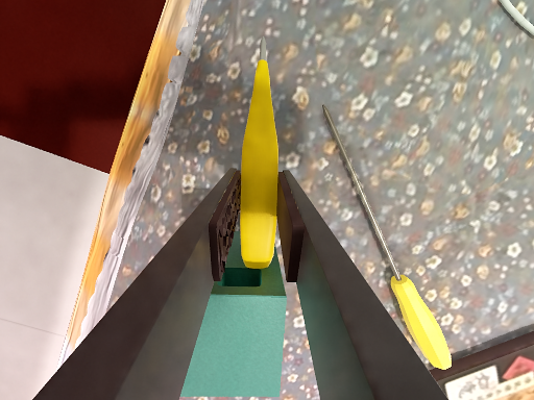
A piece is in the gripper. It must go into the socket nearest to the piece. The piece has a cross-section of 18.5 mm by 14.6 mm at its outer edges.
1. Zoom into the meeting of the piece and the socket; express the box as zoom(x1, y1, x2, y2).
zoom(130, 120, 350, 340)
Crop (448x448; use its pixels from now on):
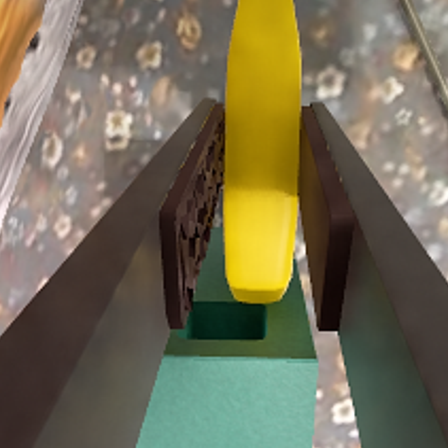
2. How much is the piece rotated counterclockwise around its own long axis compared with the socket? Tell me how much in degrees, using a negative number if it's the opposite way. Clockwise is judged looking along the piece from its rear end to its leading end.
1
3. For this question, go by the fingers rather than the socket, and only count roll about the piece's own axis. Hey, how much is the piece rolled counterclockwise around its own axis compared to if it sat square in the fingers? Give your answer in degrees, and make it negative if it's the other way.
2
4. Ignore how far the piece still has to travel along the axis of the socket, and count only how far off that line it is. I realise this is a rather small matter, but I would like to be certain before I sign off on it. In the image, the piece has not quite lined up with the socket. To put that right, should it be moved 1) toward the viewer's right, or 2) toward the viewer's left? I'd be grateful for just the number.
2
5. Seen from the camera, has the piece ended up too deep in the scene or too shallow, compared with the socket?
Too deep
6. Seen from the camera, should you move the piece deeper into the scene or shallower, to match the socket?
Shallower
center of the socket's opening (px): (224, 319)
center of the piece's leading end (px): (258, 293)
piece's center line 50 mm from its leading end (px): (263, 103)
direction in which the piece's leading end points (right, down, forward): [-0.03, 0.99, 0.12]
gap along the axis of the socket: 2.2 mm
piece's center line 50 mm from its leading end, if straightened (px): (266, 103)
